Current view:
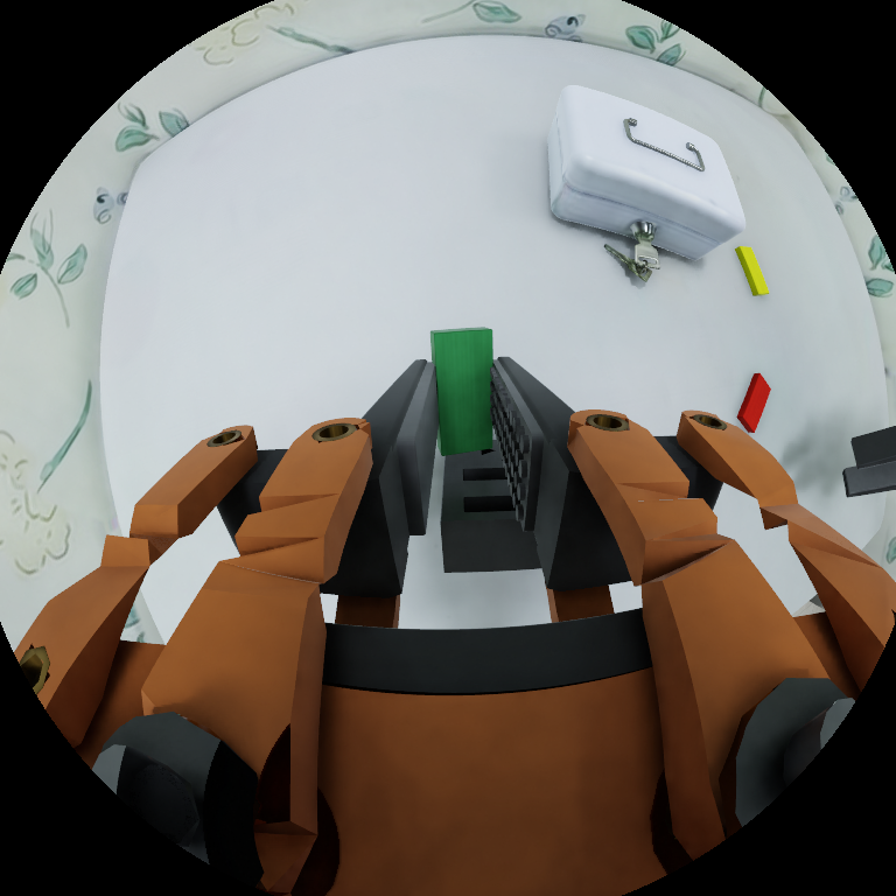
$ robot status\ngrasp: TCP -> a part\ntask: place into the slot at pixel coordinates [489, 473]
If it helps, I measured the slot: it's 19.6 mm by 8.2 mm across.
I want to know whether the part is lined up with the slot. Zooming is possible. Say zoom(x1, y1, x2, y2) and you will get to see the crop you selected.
zoom(350, 290, 600, 540)
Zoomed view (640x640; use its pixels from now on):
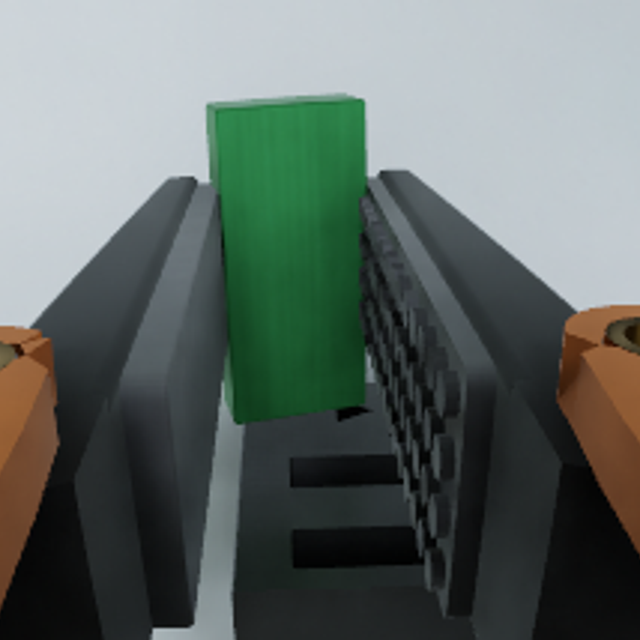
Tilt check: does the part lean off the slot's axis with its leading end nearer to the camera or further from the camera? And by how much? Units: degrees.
0 degrees
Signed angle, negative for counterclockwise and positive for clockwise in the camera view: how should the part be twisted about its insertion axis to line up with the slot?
15°
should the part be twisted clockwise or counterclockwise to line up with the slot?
clockwise
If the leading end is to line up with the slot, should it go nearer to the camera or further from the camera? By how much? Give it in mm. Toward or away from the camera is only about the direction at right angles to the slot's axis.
3 mm nearer
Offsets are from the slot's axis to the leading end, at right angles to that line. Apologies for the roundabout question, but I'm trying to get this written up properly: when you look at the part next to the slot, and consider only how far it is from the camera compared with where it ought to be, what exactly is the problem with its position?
It's too far from the camera
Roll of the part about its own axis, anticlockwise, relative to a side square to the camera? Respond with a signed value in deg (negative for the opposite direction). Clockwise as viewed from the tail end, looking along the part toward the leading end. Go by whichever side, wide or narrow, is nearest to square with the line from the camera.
15
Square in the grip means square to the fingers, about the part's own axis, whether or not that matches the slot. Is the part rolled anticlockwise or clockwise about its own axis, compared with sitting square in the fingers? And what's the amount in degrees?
14 degrees anticlockwise
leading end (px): (295, 404)
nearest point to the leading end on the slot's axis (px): (359, 415)
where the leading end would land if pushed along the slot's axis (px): (296, 458)
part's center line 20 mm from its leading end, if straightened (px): (291, 270)
